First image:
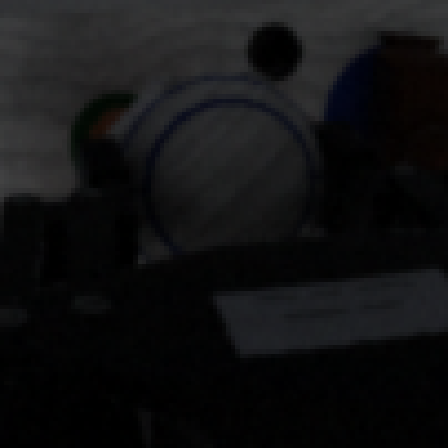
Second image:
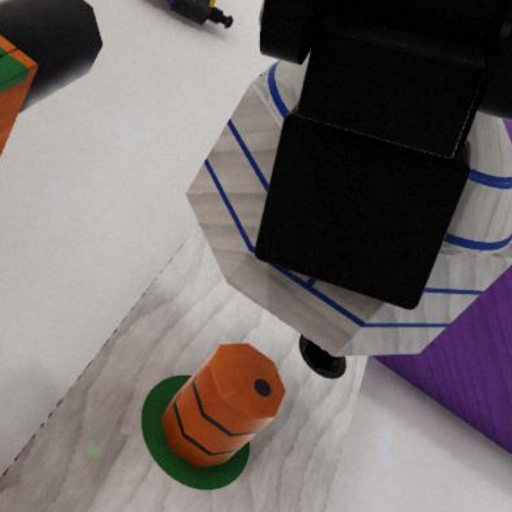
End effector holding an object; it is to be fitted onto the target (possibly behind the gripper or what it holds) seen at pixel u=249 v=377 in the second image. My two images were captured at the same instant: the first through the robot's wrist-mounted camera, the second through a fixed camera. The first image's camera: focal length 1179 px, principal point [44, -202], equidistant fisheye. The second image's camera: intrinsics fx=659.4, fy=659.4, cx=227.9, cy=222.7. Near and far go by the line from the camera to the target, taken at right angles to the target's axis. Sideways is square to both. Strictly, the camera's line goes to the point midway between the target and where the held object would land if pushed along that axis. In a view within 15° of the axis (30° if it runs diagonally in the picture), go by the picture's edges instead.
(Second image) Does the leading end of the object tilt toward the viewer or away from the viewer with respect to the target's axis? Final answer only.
toward

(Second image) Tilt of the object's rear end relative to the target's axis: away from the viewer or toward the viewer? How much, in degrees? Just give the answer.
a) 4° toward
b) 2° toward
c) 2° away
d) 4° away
d

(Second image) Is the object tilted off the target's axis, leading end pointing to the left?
no

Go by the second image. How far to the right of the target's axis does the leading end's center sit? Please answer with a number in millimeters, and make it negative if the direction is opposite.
-7

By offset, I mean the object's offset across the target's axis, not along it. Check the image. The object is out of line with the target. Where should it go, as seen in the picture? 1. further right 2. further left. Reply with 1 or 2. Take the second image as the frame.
1
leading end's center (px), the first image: [199, 176]
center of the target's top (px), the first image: [141, 141]
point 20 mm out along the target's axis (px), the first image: [165, 139]
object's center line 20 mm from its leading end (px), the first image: [223, 182]
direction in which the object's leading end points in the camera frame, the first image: [-0.07, 0.25, 0.96]
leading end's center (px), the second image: [312, 247]
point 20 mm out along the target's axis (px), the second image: [310, 315]
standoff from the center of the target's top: 33 mm
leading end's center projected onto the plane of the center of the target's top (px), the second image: [210, 363]
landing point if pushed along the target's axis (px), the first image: [156, 174]

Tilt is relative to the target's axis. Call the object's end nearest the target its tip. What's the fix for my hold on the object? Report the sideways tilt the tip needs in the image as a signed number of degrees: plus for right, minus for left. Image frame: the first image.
-5°

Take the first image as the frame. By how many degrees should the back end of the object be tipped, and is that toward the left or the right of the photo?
5°, toward the right.
